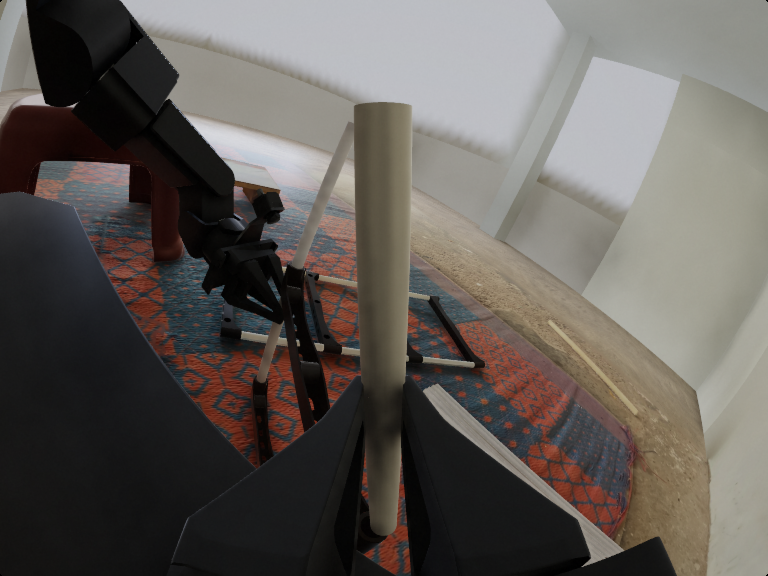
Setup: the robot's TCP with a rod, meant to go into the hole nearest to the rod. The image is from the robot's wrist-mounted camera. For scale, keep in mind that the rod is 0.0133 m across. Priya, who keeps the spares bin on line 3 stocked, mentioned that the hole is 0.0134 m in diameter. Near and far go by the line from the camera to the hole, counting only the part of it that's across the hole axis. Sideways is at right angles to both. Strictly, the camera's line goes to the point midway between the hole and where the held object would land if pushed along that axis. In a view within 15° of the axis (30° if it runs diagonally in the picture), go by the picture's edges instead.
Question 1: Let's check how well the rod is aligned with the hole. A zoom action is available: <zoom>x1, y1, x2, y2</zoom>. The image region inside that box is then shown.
<zoom>320, 450, 440, 570</zoom>
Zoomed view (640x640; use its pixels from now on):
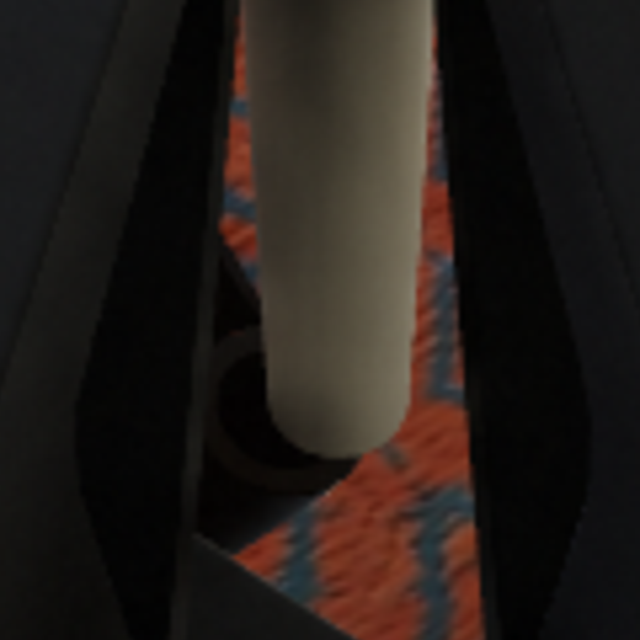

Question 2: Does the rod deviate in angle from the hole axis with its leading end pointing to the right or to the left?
right

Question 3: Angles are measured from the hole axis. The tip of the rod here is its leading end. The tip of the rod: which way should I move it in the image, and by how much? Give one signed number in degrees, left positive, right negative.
18°

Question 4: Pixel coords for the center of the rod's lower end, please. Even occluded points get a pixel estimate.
[338, 398]

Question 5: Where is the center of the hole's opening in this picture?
[280, 410]

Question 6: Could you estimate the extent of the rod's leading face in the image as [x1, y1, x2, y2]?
[268, 342, 408, 457]

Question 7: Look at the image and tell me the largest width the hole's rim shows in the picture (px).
135 px

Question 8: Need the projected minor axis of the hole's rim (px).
110 px

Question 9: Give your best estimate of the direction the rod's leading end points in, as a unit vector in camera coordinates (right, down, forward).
[0.00, 0.92, 0.40]

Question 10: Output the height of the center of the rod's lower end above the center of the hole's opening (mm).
6 mm

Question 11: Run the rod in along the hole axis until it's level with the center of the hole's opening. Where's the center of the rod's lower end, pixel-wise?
[312, 421]

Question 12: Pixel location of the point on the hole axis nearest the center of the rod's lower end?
[306, 387]
